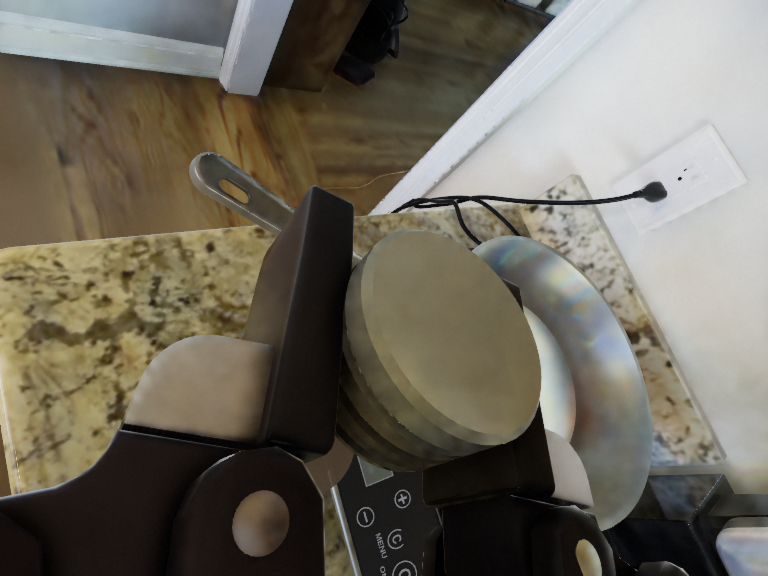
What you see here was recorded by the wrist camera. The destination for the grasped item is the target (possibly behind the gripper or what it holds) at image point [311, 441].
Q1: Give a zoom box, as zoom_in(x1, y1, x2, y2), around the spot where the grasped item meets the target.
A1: zoom_in(150, 170, 550, 570)
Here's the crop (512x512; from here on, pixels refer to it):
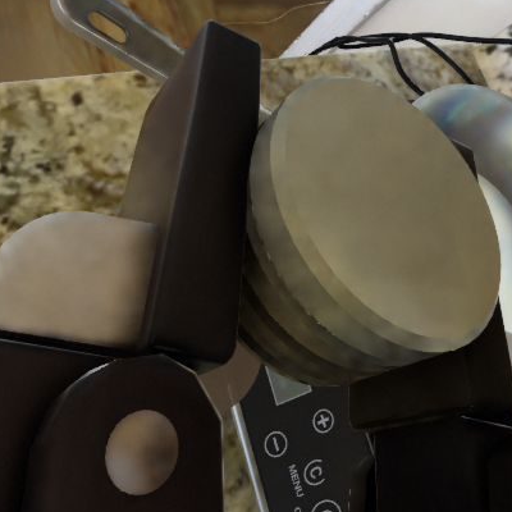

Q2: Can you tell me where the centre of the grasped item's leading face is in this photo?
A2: (309, 253)

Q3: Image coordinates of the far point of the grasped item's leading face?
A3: (389, 235)

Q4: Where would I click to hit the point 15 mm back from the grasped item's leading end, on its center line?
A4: (390, 201)

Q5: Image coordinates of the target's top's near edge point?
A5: (143, 368)

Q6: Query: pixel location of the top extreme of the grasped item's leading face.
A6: (267, 145)

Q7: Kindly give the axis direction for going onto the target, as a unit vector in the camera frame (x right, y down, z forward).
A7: [-0.51, 0.37, 0.78]

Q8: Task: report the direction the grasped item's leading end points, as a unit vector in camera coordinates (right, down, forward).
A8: [-0.56, 0.49, 0.67]

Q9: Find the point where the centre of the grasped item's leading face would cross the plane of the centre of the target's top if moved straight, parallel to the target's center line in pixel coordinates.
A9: (176, 308)

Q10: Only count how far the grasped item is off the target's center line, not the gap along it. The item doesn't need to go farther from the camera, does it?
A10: Yes, it does.

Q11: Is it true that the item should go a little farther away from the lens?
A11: Yes

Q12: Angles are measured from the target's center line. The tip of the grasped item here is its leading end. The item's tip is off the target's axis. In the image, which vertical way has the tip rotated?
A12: Down

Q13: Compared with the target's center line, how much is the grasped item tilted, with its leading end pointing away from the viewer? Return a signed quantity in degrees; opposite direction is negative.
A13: -7

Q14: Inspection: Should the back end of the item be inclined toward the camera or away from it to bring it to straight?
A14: The back end should be inclined 7° toward the camera.

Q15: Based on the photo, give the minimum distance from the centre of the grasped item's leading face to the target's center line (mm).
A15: 9.6 mm
